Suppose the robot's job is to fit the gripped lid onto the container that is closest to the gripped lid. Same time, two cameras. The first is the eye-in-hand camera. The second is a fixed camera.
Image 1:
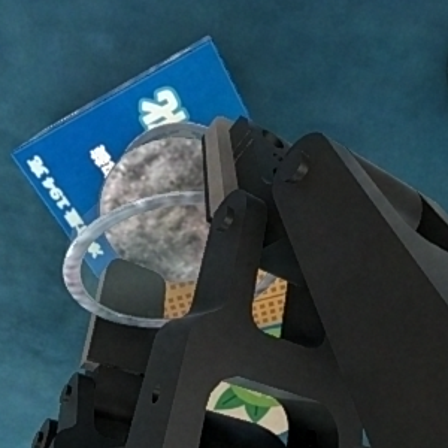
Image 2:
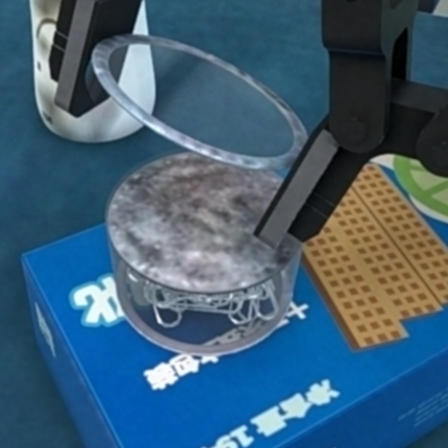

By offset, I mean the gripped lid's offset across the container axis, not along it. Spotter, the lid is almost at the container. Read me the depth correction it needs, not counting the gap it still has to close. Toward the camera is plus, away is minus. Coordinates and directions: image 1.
-4 mm
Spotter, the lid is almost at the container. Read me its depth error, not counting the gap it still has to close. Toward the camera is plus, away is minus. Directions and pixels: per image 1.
+4 mm
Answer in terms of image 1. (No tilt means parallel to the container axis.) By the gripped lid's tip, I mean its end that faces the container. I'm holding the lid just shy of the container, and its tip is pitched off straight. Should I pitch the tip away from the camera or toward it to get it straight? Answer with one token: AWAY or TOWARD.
AWAY
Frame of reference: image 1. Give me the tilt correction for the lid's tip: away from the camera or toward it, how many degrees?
Away from the camera, 23°
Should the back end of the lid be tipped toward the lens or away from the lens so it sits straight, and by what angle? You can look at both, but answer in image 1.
Toward the lens, 23°
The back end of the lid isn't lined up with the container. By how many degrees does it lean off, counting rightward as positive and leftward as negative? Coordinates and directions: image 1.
+11°
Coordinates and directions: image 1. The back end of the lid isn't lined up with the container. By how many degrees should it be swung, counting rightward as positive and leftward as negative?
-11°
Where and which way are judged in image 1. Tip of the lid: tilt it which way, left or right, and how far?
11° to the right
